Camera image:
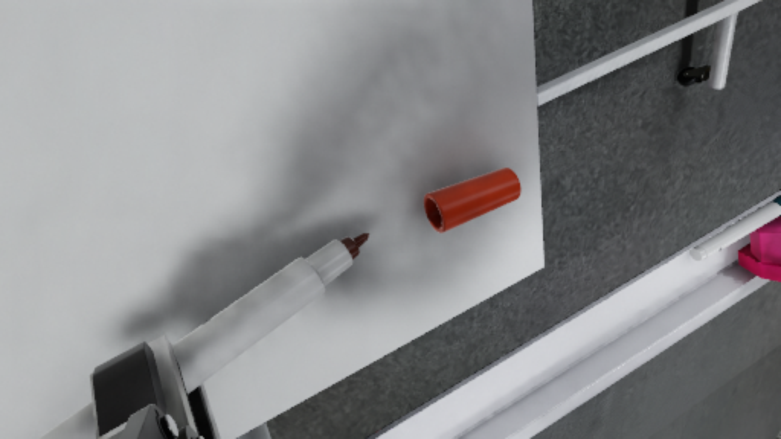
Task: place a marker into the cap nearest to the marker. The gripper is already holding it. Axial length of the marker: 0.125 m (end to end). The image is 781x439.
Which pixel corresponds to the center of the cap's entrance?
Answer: (433, 213)

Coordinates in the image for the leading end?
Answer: (369, 233)

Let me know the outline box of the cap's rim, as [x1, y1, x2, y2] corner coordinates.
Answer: [425, 198, 441, 228]

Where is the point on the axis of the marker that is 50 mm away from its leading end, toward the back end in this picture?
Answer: (254, 316)

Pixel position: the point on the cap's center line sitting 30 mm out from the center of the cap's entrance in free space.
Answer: (362, 241)

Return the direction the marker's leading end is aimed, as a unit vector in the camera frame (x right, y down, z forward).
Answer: [0.74, -0.54, 0.40]

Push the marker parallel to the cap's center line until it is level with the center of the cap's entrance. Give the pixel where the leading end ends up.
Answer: (432, 209)

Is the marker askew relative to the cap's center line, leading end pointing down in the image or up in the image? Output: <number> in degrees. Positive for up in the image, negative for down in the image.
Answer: 13.7

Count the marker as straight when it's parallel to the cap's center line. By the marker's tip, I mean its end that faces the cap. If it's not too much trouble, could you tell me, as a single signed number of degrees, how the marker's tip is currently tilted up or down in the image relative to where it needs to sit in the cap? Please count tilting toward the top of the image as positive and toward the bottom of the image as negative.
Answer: +13.7°

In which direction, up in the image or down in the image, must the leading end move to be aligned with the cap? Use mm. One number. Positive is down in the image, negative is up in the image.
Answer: 2

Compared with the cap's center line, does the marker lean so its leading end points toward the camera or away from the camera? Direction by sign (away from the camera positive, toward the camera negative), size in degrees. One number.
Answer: 7.0

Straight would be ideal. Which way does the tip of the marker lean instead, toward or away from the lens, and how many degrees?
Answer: Away from the lens, 7.0°
